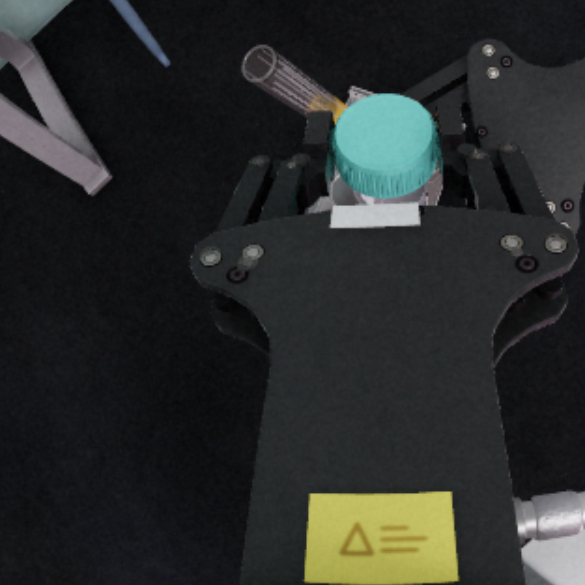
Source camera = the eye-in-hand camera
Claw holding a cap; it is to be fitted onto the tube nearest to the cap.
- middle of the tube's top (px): (389, 180)
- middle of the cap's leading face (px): (386, 155)
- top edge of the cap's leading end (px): (388, 116)
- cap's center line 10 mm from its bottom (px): (384, 137)
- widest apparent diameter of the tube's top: 77 px
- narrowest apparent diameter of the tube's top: 74 px
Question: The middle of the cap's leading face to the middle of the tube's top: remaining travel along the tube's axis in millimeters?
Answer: Hard to tell when looking along the axis: about 8 to 30 mm. A look from the side would settle it.
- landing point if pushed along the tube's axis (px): (389, 166)
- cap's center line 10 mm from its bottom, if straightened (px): (385, 148)
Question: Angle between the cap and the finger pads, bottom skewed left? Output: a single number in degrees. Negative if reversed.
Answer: -1
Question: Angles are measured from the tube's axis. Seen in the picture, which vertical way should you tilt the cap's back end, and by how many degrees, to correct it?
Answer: Down, 24°
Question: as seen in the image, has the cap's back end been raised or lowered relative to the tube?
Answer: it's been raised.
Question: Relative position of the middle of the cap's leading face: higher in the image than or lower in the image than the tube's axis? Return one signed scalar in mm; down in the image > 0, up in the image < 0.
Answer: -5.4
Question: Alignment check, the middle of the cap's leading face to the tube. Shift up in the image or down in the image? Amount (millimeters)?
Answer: 5.4 mm down
